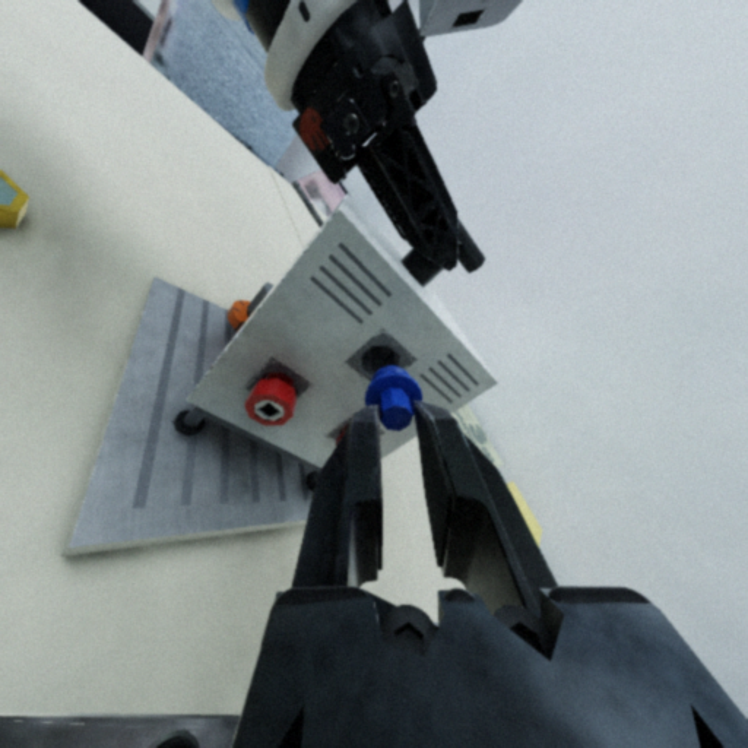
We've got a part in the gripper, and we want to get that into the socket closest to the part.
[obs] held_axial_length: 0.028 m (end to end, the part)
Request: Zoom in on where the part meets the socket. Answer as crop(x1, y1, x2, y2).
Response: crop(310, 310, 480, 480)
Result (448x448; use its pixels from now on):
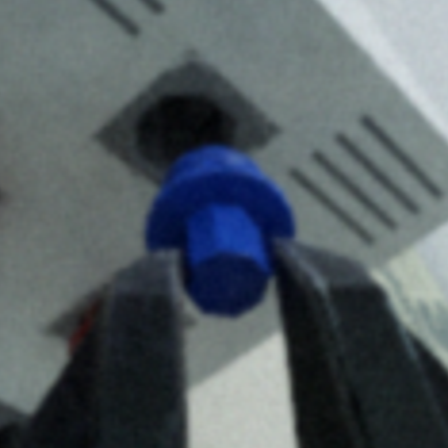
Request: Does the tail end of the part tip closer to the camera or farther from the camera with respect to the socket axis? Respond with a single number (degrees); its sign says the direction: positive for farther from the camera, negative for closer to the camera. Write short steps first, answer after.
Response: If it were straight, the part would be seen about 38° from end-on
It's seen about 29° from end-on
Its tail end leans 38 - 29 = 9° closer to the camera, so its leading end points farther from the camera
Answer: -9
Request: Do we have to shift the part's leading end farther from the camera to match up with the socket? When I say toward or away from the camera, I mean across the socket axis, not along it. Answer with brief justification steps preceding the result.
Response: Leading end at (212, 189), socket at (182, 137)
Gap along the axis ≈ 21.3 mm
Pushed straight in, it lands at (200, 123)
Its miss has a component of 11.3 px closer to the camera
Scale that way ≈ 4.22 px/mm
Offset = 11.3 / 4.22 = 2.7 mm
Answer: Yes
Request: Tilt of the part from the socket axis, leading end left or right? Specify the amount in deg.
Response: 1 degree right
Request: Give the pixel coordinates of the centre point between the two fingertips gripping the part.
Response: (218, 260)
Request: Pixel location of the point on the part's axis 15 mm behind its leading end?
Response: (219, 235)
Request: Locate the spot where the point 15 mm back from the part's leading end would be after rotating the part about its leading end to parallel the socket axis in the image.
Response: (222, 248)
